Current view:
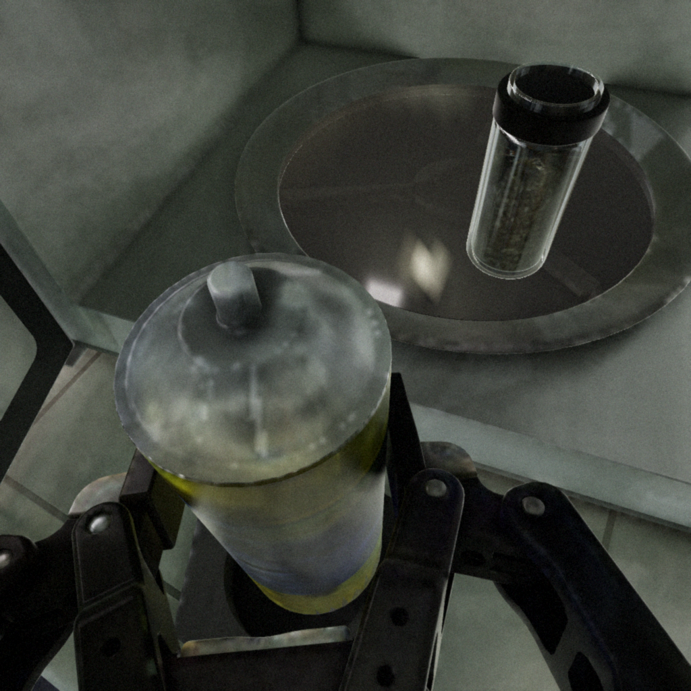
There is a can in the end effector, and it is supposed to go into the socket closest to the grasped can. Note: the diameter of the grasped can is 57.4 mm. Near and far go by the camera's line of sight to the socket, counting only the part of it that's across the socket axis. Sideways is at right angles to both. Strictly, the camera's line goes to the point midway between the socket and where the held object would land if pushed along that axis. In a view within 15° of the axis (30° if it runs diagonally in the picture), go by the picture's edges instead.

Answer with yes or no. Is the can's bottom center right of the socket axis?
yes
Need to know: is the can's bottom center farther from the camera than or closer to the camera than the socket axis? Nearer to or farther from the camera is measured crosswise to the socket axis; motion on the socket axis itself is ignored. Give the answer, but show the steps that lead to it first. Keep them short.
Bottom at (314, 540), socket at (297, 566)
Gap along the axis ≈ 3.3 mm
Pushed straight in, it lands at (315, 543)
Its miss has a component of 14.9 px farther from the camera
Scale that way ≈ 2.38 px/mm
Offset = 14.9 / 2.38 = 6.3 mm
Answer: farther
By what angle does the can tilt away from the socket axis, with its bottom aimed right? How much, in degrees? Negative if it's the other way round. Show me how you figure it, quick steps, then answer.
Bottom at (314, 540)
50 mm back along its center line: (302, 501)
If it were straight, that would be at (304, 500)
The difference has a component of 2.8 px left
At about 2.88 px/mm, that's 2.8 / 2.88 = 1.0 mm
Its rear end leans asin(1.0 / 50) = 1° that way, so its bottom points right
Answer: 1
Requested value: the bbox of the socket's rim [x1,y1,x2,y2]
[223, 495, 370, 650]
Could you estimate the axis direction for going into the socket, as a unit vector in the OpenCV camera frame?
[0.02, 0.59, 0.80]
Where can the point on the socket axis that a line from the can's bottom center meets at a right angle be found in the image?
(296, 564)
